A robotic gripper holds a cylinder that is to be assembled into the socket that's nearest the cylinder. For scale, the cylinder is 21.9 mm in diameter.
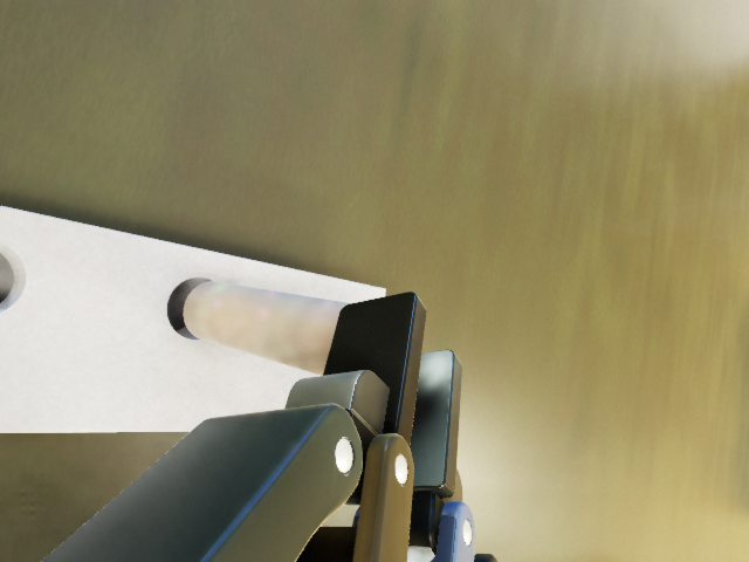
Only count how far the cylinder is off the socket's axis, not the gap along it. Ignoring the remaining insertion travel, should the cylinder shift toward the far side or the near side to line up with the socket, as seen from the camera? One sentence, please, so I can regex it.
It should shift toward the near side.
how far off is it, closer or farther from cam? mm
farther, 3 mm
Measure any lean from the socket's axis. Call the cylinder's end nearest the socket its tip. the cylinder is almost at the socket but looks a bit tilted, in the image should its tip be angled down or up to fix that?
its tip should be angled down.
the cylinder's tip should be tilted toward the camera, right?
no
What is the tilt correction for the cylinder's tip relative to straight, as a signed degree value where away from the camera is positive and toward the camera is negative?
+10°
